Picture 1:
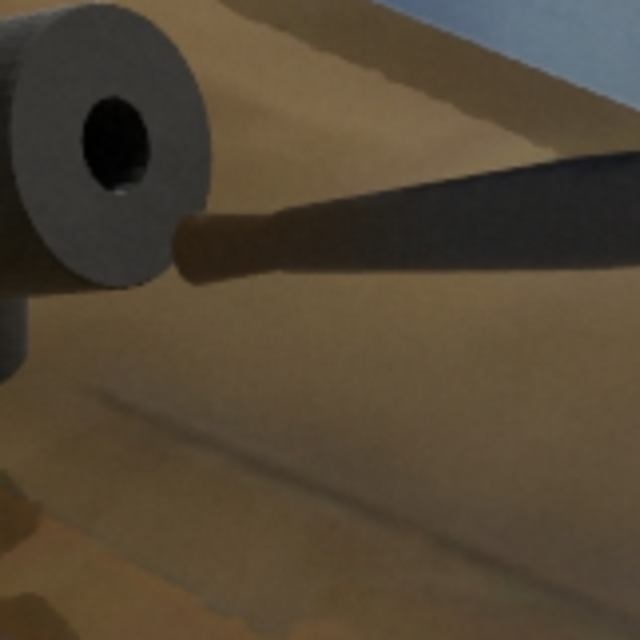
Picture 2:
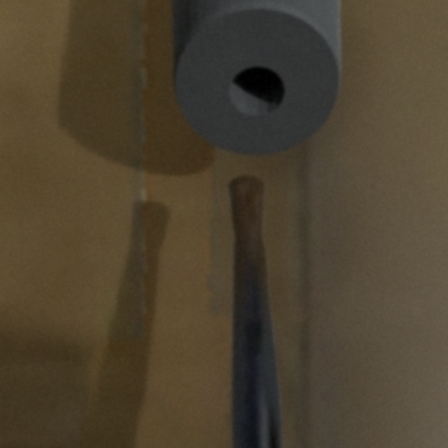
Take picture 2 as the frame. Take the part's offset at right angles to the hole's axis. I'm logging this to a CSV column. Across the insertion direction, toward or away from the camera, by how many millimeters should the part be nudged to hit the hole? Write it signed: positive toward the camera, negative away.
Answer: 8
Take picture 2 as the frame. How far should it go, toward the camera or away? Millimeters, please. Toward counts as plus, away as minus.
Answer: +8 mm
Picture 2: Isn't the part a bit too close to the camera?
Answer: No
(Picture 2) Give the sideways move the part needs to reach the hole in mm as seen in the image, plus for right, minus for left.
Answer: +2 mm
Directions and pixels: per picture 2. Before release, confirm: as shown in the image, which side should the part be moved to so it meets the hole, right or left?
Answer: Right
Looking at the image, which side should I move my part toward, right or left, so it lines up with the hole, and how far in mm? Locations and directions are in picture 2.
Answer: Right, 2 mm
